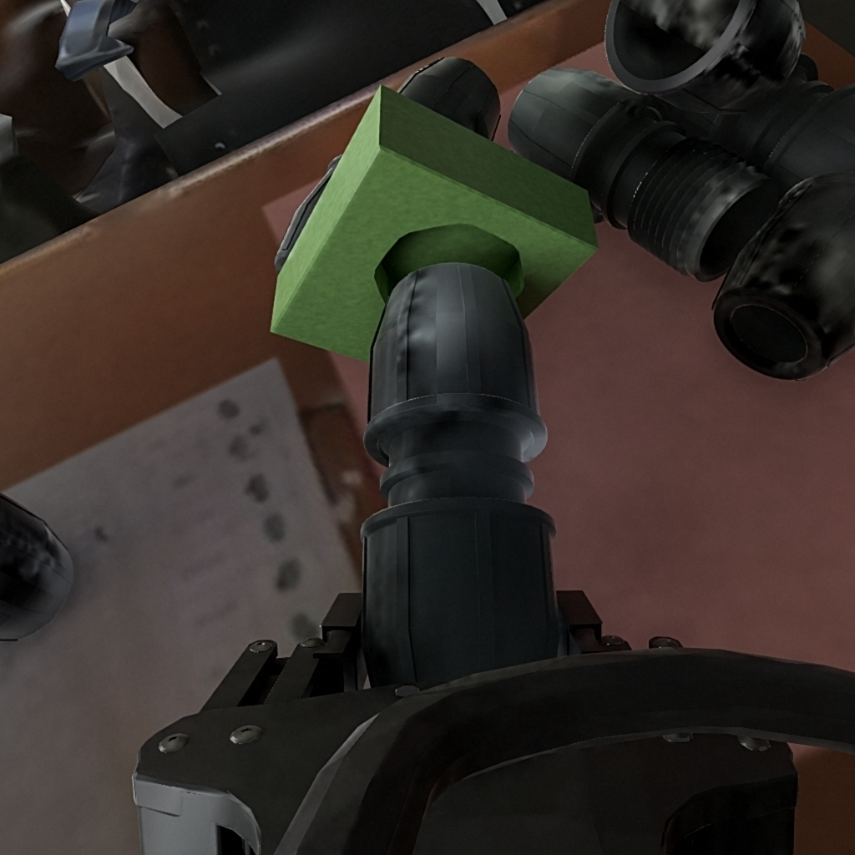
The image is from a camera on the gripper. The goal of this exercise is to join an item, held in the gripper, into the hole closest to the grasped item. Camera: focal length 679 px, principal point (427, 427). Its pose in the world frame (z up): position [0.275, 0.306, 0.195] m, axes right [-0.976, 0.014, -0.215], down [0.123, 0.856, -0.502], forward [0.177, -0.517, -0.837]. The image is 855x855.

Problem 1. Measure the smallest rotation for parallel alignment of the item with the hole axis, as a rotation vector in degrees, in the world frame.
[5, 0, 1]
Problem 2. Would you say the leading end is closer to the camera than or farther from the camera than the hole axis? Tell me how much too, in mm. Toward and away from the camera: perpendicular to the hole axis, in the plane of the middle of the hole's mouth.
Farther, 4.2 mm
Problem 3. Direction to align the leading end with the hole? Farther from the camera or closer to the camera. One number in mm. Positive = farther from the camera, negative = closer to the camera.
-4.2
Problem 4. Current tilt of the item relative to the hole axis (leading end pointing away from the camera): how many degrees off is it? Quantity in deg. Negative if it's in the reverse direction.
-5.3
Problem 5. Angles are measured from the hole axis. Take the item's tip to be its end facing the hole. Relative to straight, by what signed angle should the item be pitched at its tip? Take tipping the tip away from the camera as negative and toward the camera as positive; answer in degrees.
-5.3°
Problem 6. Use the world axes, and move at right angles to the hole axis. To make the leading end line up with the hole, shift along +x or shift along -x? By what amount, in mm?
-x, 0.7 mm
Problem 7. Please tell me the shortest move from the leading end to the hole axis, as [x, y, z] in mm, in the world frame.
[-0.7, 0.0, 4.2]
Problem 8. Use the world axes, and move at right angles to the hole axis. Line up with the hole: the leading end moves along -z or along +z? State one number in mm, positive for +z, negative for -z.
4.2
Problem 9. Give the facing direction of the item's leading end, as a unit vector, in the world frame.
[-0.02, -1.00, 0.09]
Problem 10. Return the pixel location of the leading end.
(450, 298)
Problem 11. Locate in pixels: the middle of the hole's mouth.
(449, 281)
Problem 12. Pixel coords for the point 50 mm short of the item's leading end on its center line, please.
(455, 460)
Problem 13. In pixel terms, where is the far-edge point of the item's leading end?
(451, 332)
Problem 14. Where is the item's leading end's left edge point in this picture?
(390, 301)
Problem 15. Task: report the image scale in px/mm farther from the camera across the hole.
2.5
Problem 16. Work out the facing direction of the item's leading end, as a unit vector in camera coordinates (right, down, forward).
[-0.01, -0.90, 0.43]
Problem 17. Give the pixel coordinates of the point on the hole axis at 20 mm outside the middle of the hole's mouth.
(452, 337)
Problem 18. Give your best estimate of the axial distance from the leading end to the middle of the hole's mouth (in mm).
2.7 mm
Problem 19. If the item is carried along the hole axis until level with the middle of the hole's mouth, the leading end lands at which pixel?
(450, 291)
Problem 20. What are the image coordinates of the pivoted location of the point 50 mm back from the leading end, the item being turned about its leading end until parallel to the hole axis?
(456, 452)
